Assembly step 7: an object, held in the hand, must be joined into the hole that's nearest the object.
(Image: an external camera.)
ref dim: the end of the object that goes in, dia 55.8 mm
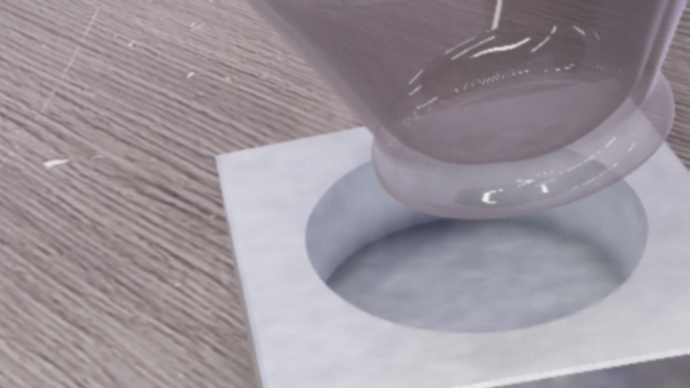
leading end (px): (517, 141)
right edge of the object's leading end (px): (673, 113)
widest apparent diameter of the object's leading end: 303 px
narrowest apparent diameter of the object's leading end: 143 px
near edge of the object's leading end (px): (517, 220)
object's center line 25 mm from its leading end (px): (493, 11)
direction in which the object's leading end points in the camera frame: [0.35, 0.77, 0.54]
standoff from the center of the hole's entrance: 1.90 cm
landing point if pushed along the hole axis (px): (515, 227)
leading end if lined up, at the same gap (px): (469, 139)
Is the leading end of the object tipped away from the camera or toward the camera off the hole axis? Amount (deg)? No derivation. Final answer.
toward, 3°
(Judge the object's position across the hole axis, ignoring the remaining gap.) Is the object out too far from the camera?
No
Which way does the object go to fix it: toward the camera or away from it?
Away from the camera, 1.1 mm.
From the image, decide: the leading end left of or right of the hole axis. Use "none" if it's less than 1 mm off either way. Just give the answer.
right
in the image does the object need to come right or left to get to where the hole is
left
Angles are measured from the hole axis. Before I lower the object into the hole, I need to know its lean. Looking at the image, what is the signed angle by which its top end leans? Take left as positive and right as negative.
10°
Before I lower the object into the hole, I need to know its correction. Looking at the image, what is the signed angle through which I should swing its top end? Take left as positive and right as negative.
-10°
